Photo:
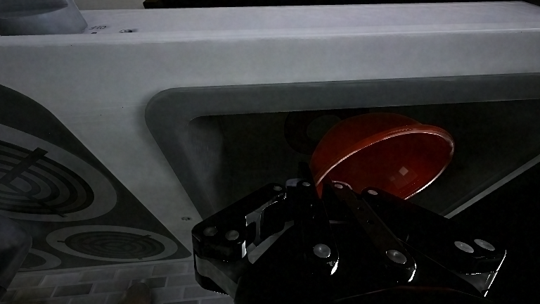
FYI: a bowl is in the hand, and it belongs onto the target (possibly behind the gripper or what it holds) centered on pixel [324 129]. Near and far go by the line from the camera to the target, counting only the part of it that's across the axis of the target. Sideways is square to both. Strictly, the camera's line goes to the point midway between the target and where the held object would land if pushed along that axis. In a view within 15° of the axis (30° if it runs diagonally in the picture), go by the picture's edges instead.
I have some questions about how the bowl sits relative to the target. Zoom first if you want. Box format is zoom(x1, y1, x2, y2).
zoom(260, 60, 420, 220)
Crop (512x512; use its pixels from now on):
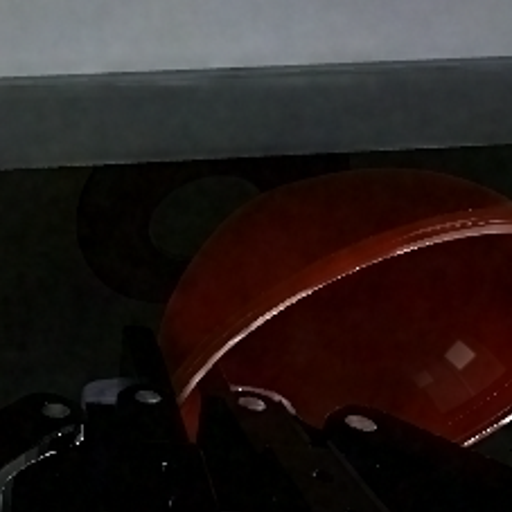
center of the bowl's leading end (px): x=281, y=249
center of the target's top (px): x=206, y=221
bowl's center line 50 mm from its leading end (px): x=370, y=385
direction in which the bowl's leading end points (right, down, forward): [-0.17, -0.71, 0.69]
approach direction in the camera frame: [-0.08, -0.75, 0.66]
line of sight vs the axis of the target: 46°
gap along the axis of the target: 20.2 mm
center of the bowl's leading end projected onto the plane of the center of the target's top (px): x=260, y=204
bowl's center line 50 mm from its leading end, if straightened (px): x=348, y=393
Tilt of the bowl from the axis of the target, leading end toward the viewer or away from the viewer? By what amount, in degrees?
0°
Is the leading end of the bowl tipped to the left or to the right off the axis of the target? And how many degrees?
left, 6°
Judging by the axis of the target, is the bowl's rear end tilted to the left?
no
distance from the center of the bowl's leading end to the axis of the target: 17.1 mm
